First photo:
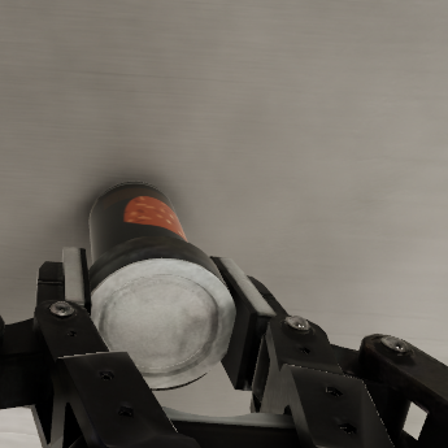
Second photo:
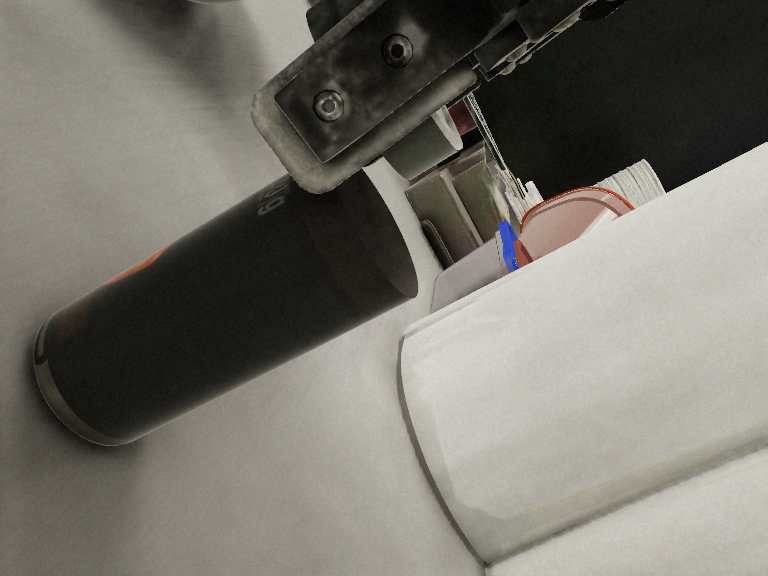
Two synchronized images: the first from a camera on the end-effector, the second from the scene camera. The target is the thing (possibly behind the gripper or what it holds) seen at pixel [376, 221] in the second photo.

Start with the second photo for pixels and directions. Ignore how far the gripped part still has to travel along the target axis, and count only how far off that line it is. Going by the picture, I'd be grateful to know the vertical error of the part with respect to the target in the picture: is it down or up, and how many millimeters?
Up, 25 mm
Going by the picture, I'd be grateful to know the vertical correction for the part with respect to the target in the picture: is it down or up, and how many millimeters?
Down, 25 mm
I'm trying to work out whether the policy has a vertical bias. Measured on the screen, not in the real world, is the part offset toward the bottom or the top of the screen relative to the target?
Top
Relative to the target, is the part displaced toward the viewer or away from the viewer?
Toward the viewer
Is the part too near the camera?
Yes
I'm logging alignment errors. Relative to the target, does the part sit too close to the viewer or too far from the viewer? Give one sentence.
It sits too close to the viewer.
